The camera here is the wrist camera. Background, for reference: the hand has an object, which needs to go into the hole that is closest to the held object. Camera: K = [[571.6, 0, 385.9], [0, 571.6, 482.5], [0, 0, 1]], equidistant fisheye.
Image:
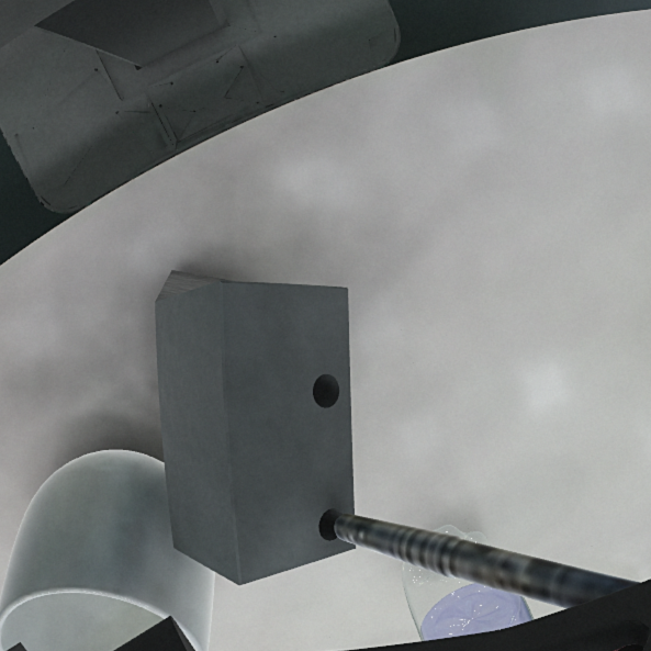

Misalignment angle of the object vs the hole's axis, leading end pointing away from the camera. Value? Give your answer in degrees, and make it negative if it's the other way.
5
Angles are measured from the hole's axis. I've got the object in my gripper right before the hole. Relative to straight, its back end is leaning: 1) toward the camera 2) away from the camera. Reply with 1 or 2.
1
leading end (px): (342, 525)
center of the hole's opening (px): (331, 524)
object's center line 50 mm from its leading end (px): (461, 558)
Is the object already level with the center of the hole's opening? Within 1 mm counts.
no
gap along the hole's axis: 0.005 m
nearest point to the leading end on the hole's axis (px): (342, 527)
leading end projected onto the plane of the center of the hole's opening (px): (332, 522)
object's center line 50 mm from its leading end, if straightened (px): (470, 563)
